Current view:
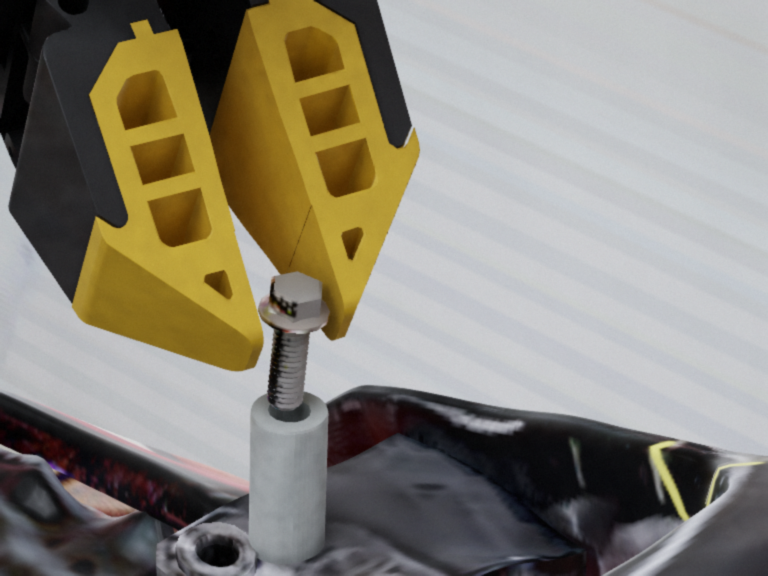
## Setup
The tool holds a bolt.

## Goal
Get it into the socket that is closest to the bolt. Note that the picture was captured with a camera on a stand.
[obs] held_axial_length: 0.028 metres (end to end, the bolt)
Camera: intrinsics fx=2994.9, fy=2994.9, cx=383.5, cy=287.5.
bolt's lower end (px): (284, 402)
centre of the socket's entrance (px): (289, 410)
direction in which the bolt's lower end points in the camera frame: [-0.09, 0.84, 0.54]
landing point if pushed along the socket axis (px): (284, 411)

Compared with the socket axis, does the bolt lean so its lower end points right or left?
left

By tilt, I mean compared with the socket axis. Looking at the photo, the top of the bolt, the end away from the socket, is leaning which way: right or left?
right

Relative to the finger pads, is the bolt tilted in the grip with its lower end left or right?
left

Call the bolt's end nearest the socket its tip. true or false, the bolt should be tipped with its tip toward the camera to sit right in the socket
true

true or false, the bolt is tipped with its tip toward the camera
false

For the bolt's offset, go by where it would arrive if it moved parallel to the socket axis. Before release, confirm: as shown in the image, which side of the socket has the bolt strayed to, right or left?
Left

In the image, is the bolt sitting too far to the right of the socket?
No
